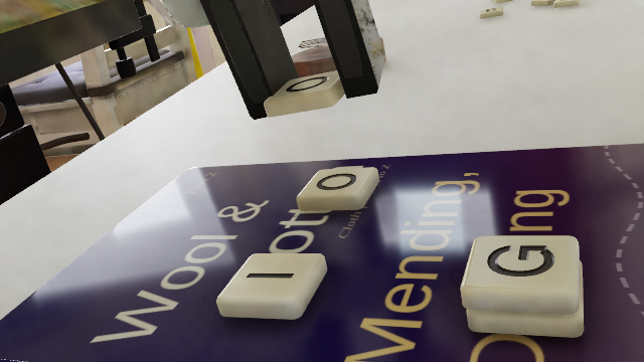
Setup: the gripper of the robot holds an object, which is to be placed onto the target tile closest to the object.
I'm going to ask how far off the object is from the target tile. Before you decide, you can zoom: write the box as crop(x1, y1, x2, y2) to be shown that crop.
crop(250, 20, 440, 210)
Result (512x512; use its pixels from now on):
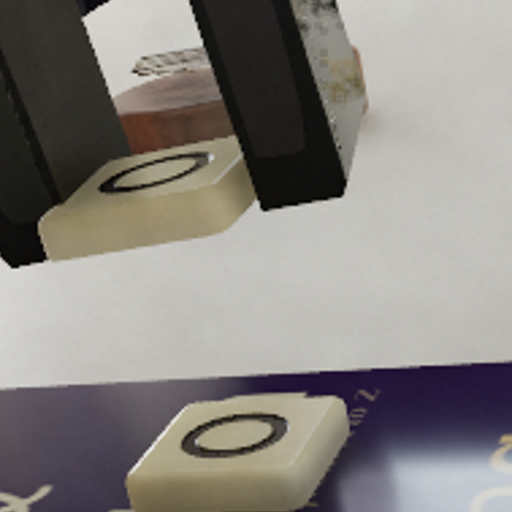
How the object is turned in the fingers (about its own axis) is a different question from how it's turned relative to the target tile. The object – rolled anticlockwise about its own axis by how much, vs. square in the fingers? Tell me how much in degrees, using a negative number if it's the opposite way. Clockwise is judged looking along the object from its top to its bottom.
-5.3
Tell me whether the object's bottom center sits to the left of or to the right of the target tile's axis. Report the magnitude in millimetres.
left, 1.8 mm
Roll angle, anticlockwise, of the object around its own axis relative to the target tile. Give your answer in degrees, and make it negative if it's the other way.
0.4
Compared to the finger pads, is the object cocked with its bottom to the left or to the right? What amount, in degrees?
right, 0.2°
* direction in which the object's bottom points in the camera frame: [0.28, 0.89, 0.37]
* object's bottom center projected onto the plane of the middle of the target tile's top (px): (220, 447)
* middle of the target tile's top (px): (235, 434)
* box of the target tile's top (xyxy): [117, 391, 348, 479]
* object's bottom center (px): (168, 215)
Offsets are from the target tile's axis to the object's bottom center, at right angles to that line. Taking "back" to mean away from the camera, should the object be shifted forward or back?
back
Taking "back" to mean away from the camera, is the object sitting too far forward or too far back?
too far forward
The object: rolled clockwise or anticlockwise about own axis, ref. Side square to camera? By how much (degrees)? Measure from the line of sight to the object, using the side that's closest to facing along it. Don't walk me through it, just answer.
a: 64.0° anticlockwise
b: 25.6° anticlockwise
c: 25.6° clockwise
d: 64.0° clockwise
c
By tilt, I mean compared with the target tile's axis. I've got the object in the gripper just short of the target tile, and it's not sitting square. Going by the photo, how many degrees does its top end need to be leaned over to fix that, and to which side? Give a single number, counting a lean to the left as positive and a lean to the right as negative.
-4.1°
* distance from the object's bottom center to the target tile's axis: 3.2 mm
